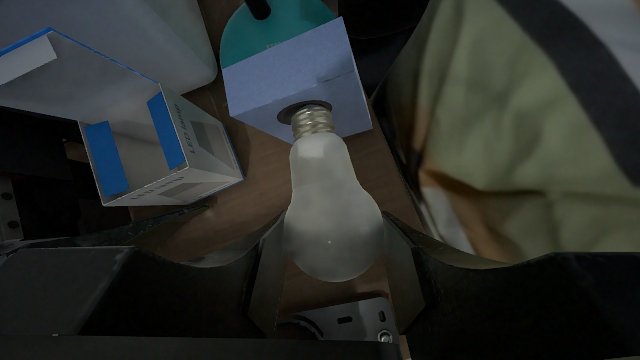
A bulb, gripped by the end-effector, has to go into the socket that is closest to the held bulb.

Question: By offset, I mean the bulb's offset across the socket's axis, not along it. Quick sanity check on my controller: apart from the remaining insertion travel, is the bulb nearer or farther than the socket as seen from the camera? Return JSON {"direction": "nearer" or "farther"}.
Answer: {"direction": "nearer"}
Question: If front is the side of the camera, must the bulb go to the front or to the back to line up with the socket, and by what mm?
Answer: To the back, 13 mm.
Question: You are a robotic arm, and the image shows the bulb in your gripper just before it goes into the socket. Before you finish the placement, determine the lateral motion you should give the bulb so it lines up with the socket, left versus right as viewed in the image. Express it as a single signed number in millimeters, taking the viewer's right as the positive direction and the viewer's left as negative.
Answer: -4 mm
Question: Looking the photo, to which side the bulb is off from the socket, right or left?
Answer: Right
